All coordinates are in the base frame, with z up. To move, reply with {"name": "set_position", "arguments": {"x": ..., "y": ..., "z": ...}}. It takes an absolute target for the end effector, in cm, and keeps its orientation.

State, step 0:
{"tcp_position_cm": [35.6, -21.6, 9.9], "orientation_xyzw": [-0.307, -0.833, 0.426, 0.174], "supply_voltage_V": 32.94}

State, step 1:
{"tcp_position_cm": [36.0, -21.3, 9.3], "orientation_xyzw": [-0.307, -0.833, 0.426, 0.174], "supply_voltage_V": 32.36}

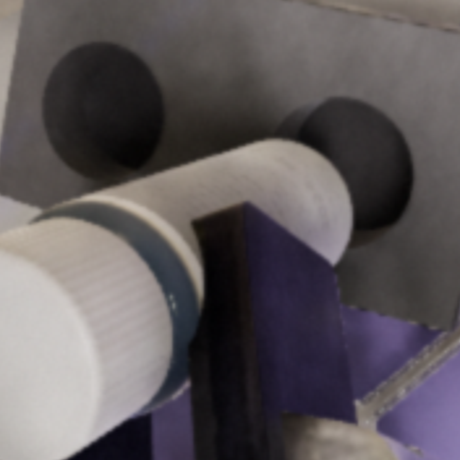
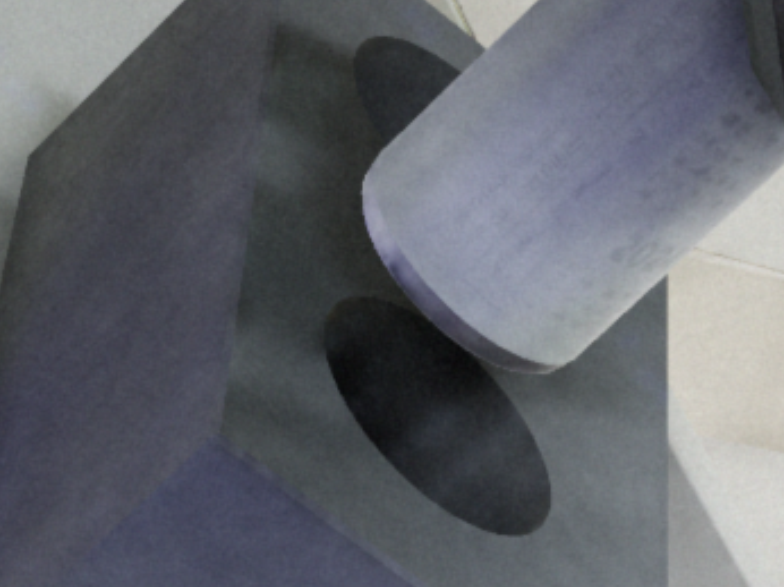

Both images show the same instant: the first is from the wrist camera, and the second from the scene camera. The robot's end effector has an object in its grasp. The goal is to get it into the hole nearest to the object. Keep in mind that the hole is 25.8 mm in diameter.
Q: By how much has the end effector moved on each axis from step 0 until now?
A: [0.4, 0.3, -0.6]
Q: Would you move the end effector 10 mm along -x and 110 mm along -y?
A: {"name": "set_position", "arguments": {"x": 35.0, "y": -32.3, "z": 9.3}}
